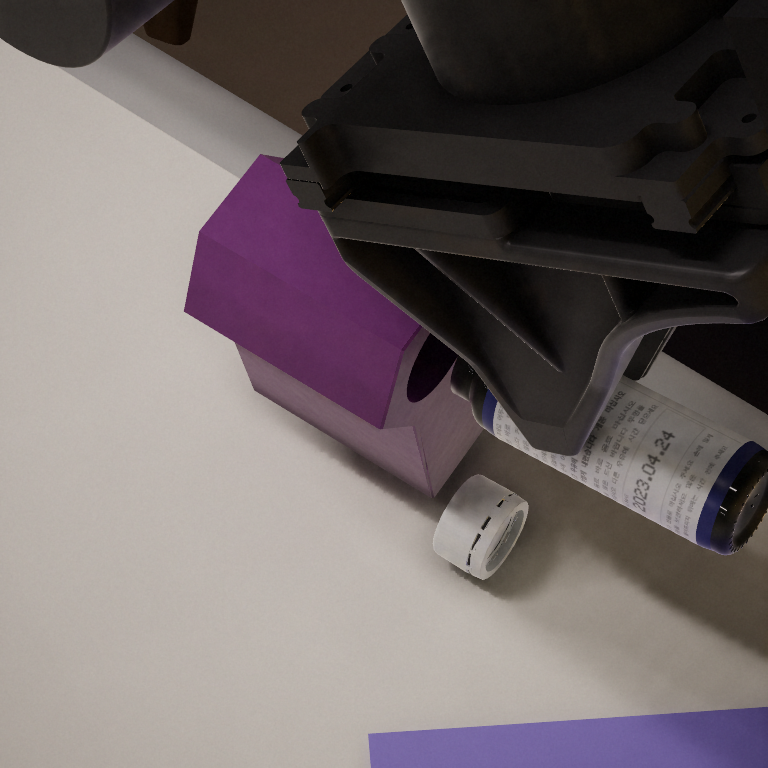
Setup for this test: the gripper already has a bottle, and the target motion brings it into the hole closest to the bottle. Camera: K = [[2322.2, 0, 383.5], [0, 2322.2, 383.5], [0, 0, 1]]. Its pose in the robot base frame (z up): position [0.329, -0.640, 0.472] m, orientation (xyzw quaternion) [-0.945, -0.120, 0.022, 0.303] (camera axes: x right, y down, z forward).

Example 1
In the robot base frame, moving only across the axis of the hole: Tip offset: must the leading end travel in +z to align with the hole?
No

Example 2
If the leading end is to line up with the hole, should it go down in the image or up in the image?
Down

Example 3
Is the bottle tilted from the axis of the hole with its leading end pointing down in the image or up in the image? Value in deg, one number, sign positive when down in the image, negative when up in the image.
3

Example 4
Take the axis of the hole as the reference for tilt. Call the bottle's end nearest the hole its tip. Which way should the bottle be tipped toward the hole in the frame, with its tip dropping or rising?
rising

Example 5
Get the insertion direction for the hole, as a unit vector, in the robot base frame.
[-0.93, 0.36, 0.00]

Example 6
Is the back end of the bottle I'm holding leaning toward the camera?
Yes.

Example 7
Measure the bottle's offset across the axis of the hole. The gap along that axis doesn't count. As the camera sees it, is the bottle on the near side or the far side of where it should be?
the near side

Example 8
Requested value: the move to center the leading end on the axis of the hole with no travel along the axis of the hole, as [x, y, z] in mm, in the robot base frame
[-0.1, -0.2, -2.3]
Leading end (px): (471, 360)
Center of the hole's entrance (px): (440, 350)
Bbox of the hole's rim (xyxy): [406, 297, 474, 402]
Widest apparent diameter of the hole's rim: 119 px
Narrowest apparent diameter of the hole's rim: 36 px
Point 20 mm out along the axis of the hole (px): (517, 395)
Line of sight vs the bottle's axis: 68°
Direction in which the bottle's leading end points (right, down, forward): [-0.81, -0.43, 0.40]
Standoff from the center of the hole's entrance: 7.8 mm
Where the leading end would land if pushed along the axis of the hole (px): (441, 343)
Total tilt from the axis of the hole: 6°
